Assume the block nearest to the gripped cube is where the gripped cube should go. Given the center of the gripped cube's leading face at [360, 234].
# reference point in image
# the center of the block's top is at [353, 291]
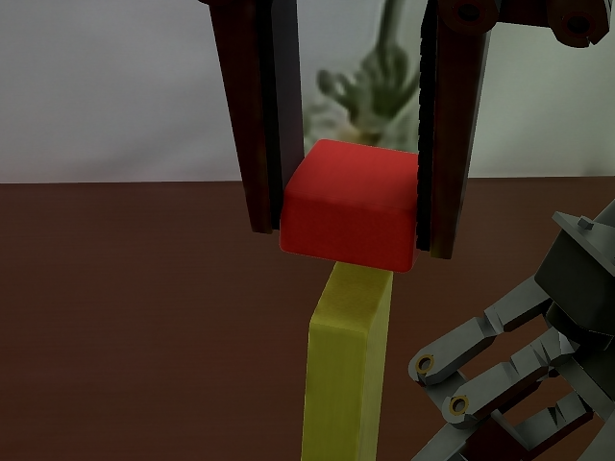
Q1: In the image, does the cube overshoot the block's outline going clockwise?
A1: Yes.
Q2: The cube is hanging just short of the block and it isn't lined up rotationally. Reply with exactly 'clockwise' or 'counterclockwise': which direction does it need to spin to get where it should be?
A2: counterclockwise
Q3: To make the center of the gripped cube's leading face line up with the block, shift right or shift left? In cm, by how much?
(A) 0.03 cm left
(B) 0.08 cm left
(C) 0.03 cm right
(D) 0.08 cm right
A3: B
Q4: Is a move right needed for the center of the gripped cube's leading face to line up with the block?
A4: No
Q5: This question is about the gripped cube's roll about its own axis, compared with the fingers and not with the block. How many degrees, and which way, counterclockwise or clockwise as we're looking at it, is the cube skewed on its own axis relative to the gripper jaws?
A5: 4 degrees clockwise
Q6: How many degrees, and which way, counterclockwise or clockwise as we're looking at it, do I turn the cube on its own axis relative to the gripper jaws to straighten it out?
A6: 4 degrees counterclockwise
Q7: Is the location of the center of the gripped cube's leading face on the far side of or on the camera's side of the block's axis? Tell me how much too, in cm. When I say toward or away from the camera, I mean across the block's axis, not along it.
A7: Far side, 0.43 cm
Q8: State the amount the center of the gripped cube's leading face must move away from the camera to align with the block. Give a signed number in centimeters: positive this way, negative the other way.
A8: -0.43
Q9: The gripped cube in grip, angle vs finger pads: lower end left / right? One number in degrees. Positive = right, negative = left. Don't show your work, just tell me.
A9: 0
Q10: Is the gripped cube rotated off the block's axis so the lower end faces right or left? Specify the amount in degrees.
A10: 0 degrees
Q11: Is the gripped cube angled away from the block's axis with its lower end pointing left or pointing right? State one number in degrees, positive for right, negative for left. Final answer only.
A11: 0
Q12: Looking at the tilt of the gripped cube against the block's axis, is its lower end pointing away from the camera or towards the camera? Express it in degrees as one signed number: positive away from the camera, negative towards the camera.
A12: -5
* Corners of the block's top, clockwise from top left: [338, 253], [395, 263], [368, 332], [308, 320]
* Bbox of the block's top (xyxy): [308, 253, 395, 332]
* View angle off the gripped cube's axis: 62 degrees
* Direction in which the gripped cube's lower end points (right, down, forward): [-0.04, 0.88, 0.47]
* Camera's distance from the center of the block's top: 35.6 cm
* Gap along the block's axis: 1.26 cm
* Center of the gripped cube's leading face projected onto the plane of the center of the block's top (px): [357, 280]
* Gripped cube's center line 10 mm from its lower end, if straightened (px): [362, 195]
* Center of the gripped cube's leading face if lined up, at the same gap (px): [356, 244]
